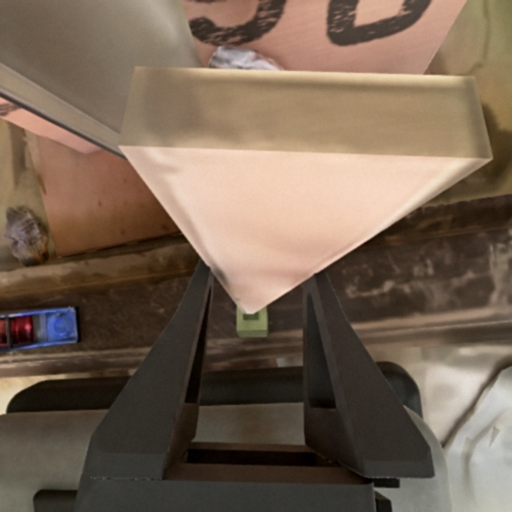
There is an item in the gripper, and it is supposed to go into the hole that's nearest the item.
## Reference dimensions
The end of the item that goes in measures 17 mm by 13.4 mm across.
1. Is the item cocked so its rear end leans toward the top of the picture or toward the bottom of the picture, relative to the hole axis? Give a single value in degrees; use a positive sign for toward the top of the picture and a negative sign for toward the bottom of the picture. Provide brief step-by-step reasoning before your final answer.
Leading end at (248, 303)
50 mm back along its center line: (251, 292)
If it were straight, that would be at (245, 286)
The difference has a component of 6.2 px toward the bottom of the picture
At about 1.39 px/mm, that's 6.2 / 1.39 = 4.5 mm
Its rear end leans asin(4.5 / 50) = 5° that way, so its leading end points toward the top of the picture
So: -5

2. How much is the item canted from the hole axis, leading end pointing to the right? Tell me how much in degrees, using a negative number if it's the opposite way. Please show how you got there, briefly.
Leading end at (248, 303)
50 mm back along its center line: (251, 292)
If it were straight, that would be at (245, 286)
The difference has a component of 6.0 px to the right
At about 1.44 px/mm, that's 6.0 / 1.44 = 4.2 mm
Its rear end leans asin(4.2 / 50) = 5° that way, so its leading end points to the left
So: -5

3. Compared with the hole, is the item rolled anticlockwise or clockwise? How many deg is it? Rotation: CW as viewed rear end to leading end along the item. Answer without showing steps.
3° clockwise

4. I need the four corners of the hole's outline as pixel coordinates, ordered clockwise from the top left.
(243, 300), (258, 300), (258, 319), (243, 320)

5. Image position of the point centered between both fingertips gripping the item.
(261, 255)

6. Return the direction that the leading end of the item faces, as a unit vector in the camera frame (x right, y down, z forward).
[-0.06, 0.30, 0.95]

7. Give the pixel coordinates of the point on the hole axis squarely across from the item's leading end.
(249, 303)

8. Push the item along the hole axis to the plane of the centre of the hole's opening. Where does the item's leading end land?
(249, 310)

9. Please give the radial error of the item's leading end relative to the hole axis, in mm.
0.8
